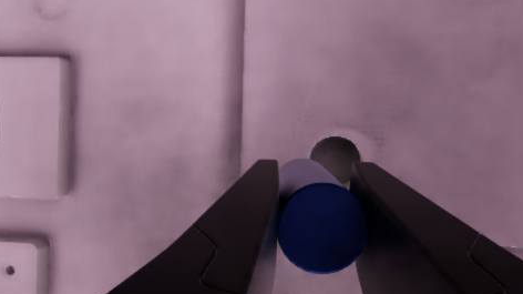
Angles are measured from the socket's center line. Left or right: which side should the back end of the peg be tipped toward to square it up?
Left
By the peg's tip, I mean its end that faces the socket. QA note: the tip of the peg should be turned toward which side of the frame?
Right
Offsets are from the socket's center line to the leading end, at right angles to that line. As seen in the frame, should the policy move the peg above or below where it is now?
Above
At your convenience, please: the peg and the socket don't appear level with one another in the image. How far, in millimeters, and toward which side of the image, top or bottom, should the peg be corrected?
Toward the top, 4.7 mm
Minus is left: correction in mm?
9.3 mm
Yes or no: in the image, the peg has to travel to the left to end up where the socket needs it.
No
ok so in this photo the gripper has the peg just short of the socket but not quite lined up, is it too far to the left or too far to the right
too far to the left
